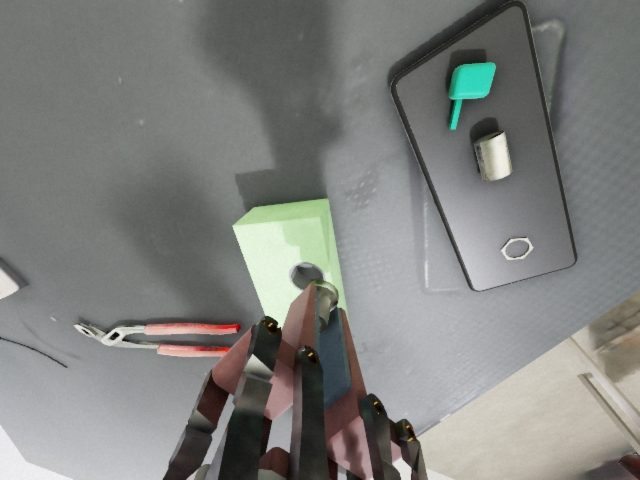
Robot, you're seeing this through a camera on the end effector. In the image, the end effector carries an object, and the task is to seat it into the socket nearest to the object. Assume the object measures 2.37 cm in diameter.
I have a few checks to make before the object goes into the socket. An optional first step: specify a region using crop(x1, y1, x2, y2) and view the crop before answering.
crop(250, 220, 380, 350)
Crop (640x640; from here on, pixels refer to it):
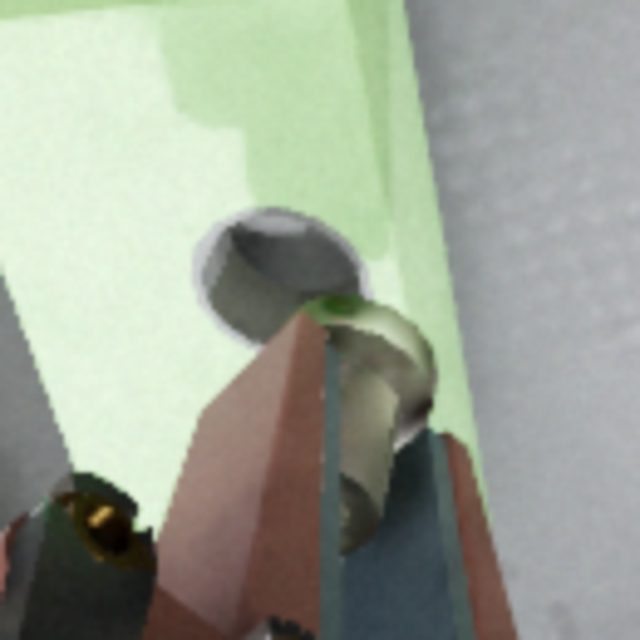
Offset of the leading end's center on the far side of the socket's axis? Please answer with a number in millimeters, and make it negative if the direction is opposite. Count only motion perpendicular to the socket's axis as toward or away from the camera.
-6.7
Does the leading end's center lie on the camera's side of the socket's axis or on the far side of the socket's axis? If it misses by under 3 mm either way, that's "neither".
camera's side
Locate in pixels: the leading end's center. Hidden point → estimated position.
(354, 363)
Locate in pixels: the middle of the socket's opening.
(280, 285)
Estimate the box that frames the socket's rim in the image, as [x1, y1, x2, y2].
[201, 216, 361, 350]
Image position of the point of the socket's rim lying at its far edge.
(263, 346)
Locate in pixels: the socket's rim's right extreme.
(360, 310)
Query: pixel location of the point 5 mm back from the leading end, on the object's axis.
(347, 387)
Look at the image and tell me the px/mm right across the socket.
6.3
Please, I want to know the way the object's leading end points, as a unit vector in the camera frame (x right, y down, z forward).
[0.19, -0.46, 0.87]
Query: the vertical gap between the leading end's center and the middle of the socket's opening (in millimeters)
19.9 mm
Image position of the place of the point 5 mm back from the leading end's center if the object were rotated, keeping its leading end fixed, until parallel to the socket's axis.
(348, 387)
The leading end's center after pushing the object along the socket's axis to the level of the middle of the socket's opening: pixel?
(375, 279)
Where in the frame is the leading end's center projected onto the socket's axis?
(251, 368)
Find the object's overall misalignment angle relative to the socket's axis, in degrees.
1.2 degrees
